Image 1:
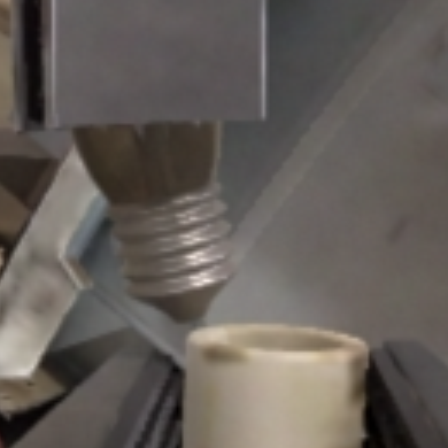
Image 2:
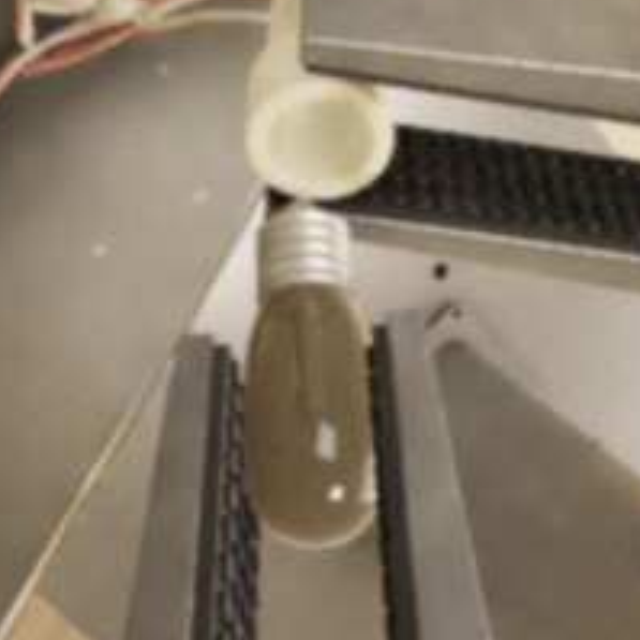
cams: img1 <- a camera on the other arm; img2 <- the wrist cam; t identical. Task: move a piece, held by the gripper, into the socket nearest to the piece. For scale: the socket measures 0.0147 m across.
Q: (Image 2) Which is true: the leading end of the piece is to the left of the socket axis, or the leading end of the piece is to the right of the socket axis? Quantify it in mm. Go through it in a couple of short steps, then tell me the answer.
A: Leading end at (300, 205), socket at (319, 144)
Gap along the axis ≈ 1.6 mm
Pushed straight in, it lands at (300, 198)
Its miss has a component of 19.1 px left
Scale that way ≈ 6.84 px/mm
Offset = 19.1 / 6.84 = 2.8 mm
=> left, 2.8 mm

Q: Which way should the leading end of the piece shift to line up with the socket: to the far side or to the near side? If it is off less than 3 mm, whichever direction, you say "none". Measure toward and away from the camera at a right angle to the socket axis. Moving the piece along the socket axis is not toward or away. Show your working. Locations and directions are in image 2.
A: Image 2: leading end at (300, 205), socket at (319, 144)
Image 1: leading end at (191, 319), socket at (277, 338)
Let g be the gap along the axis, d the offset away from image 2's camera, and s the offset to the right in image 2
s ≈ -2.8 mm
In image 2 it looks 8.8 mm out along the axis: 0.62 g + 0.78 d + 0.01 s = 8.8
In image 1 it looks 1.7 mm out along the axis: 0.99 g - 0.03 d - 0.16 s = 1.7
Solving: g = 1.6 mm, d = 10.1 mm
=> near side

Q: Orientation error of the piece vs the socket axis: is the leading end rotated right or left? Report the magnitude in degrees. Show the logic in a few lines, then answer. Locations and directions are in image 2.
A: Leading end at (300, 205)
30 mm back along its center line: (312, 408)
If it were straight, that would be at (300, 373)
The difference has a component of 11.7 px right
At about 8.06 px/mm, that's 11.7 / 8.06 = 1.5 mm
Its back end leans asin(1.5 / 30) = 3° that way, so its leading end points left
=> left, 3 deg

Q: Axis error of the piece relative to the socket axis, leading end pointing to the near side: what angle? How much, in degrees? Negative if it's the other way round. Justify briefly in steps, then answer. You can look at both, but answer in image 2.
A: If it were straight, the piece would be seen about 42° from end-on
It's seen about 57° from end-on
Its back end leans 57 - 42 = 15° to the far side, so its leading end points to the near side
=> 15
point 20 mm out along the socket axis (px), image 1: (289, 170)
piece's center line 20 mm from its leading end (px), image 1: (153, 156)
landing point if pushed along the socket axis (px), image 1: (190, 332)

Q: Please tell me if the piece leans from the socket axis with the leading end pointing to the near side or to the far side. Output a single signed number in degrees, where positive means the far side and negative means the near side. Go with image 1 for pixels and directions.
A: 5
